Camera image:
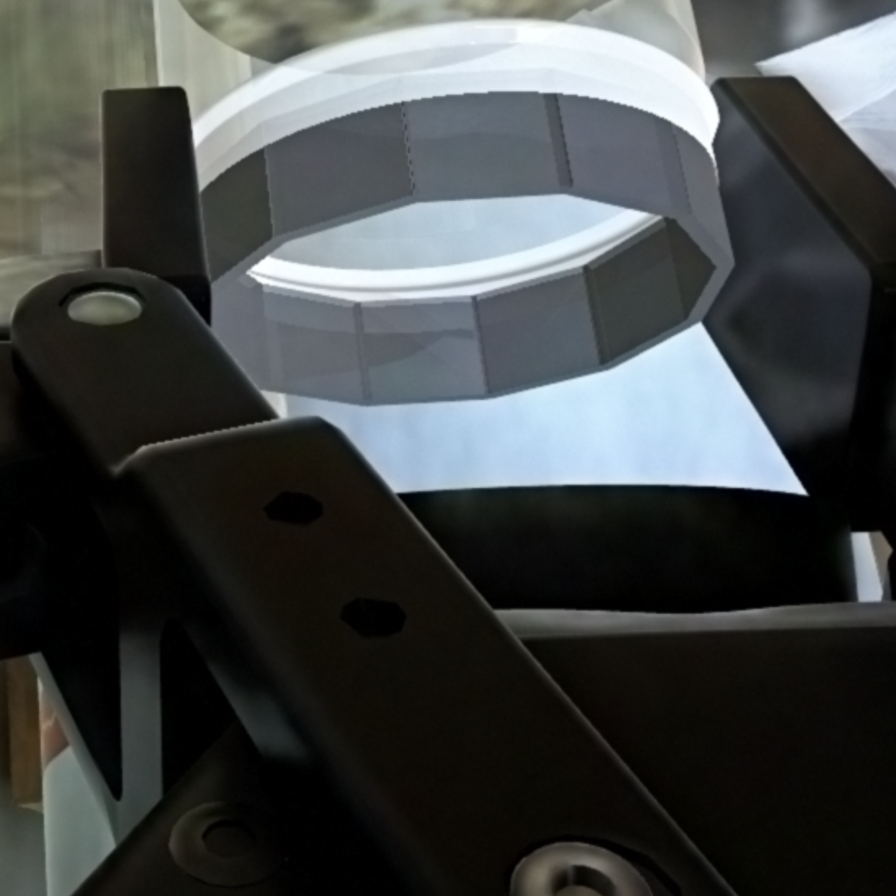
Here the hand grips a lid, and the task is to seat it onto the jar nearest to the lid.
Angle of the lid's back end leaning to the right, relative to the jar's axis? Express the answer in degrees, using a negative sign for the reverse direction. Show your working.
Leading end at (494, 528)
10 mm back along its center line: (505, 665)
If it were straight, that would be at (515, 660)
The difference has a component of 11.0 px to the left
At about 13.77 px/mm, that's 11.0 / 13.77 = 0.8 mm
Its back end leans asin(0.8 / 10) = 5° that way, so its leading end points to the right
Answer: -5
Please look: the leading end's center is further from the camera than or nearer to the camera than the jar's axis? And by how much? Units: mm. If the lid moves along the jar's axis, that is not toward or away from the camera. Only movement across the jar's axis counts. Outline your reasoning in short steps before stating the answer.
Leading end at (494, 528), jar at (455, 311)
Gap along the axis ≈ 20.2 mm
Pushed straight on, it lands at (455, 286)
Its miss has a component of 24.5 px nearer to the camera
Scale that way ≈ 4.84 px/mm
Offset = 24.5 / 4.84 = 5.1 mm
Answer: nearer, 5.1 mm
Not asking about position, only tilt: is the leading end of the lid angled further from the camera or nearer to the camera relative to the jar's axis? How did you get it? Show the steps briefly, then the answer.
If it were straight, the lid would be seen about 73° from end-on
It's seen about 84° from end-on
Its back end leans 84 - 73 = 11° further from the camera, so its leading end points nearer to the camera
Answer: nearer
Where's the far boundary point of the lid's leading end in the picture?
(503, 559)
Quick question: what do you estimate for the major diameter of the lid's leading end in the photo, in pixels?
686 px
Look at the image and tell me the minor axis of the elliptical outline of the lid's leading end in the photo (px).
74 px
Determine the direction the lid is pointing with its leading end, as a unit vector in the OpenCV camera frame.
[-0.02, -0.96, 0.30]
